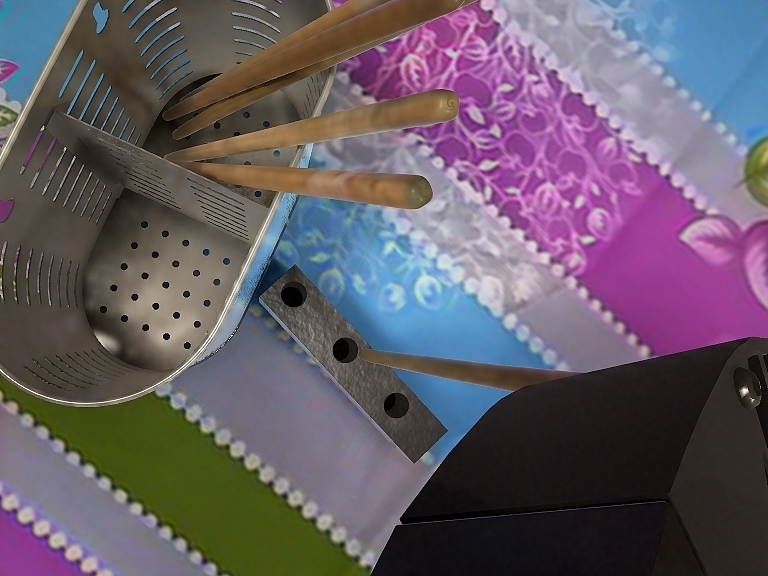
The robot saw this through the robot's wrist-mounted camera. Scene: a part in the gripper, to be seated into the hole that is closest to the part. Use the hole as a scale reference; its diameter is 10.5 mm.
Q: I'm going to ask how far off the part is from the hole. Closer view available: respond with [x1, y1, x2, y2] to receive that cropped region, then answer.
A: [310, 300, 410, 400]
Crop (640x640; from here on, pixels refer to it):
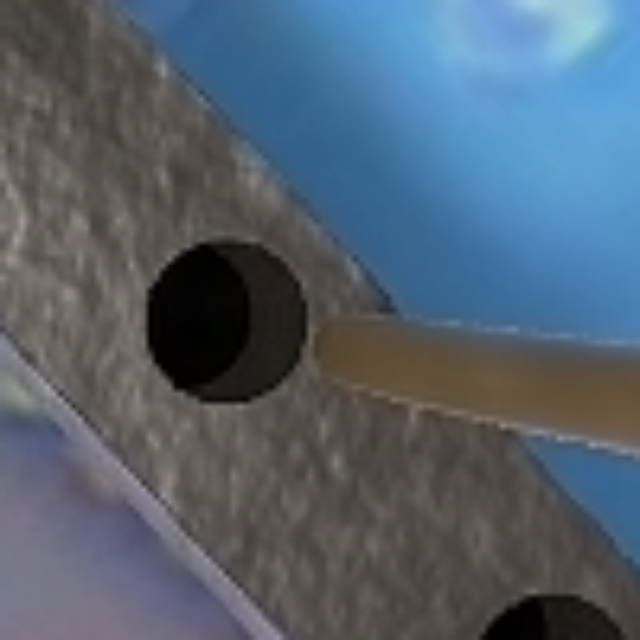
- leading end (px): (335, 347)
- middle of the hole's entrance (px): (226, 322)
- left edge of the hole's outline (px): (143, 322)
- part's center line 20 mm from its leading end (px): (431, 362)
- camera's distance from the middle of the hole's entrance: 32.0 cm
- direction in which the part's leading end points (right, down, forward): [-0.31, 0.04, 0.95]
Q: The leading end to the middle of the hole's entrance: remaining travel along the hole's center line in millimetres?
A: Can't tell exactly when looking along the axis: probably 0 to 8 mm. A side view would help.
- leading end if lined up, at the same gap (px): (230, 322)
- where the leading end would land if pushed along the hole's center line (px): (330, 346)
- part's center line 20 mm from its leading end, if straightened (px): (378, 354)
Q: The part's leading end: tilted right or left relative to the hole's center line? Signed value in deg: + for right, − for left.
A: -9
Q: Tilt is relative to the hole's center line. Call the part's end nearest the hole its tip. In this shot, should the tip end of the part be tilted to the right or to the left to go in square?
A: It should be tilted to the right.
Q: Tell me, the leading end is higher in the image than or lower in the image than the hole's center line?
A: lower
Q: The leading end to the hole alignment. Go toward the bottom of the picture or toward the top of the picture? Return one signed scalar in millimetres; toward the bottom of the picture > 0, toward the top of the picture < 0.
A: -2
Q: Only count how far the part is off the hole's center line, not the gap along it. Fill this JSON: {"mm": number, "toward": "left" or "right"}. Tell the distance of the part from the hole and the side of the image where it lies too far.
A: {"mm": 7, "toward": "right"}
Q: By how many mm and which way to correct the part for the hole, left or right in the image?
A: 7 mm left
